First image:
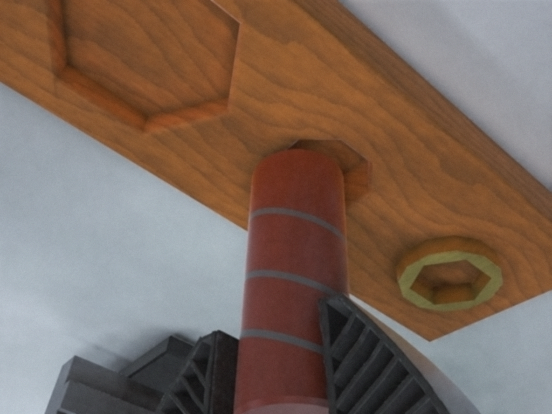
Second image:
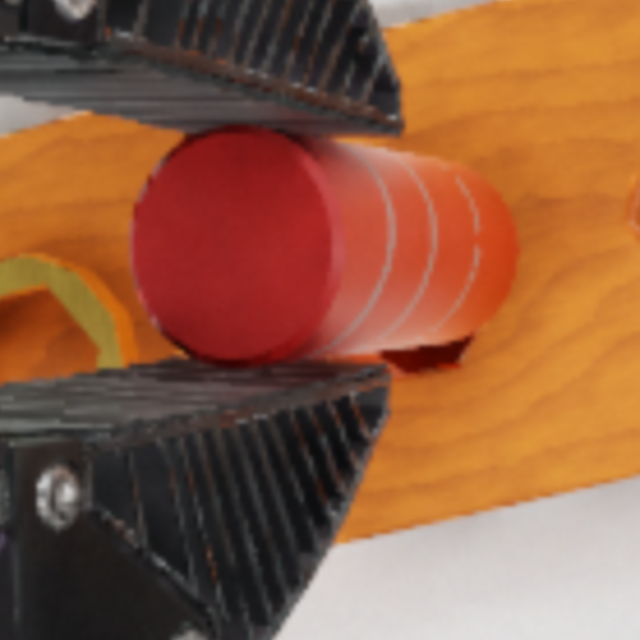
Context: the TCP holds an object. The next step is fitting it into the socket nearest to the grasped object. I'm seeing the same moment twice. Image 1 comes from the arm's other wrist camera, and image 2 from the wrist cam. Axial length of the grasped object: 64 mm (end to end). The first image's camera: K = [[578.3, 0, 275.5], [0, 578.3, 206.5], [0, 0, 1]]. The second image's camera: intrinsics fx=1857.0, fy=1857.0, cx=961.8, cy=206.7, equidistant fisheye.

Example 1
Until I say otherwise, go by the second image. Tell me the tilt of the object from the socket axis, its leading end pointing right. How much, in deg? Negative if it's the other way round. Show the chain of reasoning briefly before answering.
Leading end at (433, 251)
50 mm back along its center line: (284, 247)
If it were straight, that would be at (326, 247)
The difference has a component of 42.7 px left
At about 8.99 px/mm, that's 42.7 / 8.99 = 4.7 mm
Its rear end leans asin(4.7 / 50) = 5° that way, so its leading end points right
So: 5
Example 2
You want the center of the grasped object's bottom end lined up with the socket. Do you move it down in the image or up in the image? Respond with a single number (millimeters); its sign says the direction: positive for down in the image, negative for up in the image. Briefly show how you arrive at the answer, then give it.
Leading end at (433, 251), socket at (397, 278)
Gap along the axis ≈ 3.2 mm
Pushed straight in, it lands at (438, 251)
Its miss has a component of 26.8 px up in the image
Scale that way ≈ 7.56 px/mm
Offset = 26.8 / 7.56 = 3.5 mm
So: 3.5
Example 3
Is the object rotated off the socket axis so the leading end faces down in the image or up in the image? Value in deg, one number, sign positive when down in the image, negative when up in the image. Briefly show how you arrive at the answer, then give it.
Leading end at (433, 251)
50 mm back along its center line: (284, 247)
If it were straight, that would be at (326, 247)
The difference has a component of 0.3 px down in the image
At about 9.59 px/mm, that's 0.3 / 9.59 = 0.0 mm
Its rear end leans asin(0.0 / 50) = 0° that way
So: 0
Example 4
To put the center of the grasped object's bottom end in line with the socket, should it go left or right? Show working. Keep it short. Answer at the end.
Leading end at (433, 251), socket at (397, 278)
Gap along the axis ≈ 3.2 mm
Pushed straight in, it lands at (438, 251)
Its miss has a component of 41.1 px right
Scale that way ≈ 7.25 px/mm
Offset = 41.1 / 7.25 = 5.7 mm
So: Left
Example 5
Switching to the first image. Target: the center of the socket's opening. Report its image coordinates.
(320, 178)
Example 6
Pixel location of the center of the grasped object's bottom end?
(297, 178)
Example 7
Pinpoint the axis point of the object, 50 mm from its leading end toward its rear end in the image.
(295, 356)
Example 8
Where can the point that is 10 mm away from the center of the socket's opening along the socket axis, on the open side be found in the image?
(319, 205)
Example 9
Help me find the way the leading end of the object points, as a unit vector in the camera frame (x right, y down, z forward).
[0.03, -0.78, 0.63]
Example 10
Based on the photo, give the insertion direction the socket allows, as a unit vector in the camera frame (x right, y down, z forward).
[0.09, -0.73, 0.68]
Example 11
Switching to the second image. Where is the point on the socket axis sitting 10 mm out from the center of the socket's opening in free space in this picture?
(378, 278)
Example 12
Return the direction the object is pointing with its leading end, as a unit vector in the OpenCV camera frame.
[0.04, 0.03, 1.00]
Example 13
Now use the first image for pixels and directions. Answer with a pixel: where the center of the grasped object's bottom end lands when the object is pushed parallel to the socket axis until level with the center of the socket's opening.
(298, 170)
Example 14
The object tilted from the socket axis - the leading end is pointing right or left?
Left
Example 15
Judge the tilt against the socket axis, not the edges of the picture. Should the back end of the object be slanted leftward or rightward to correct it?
It should be slanted leftward.
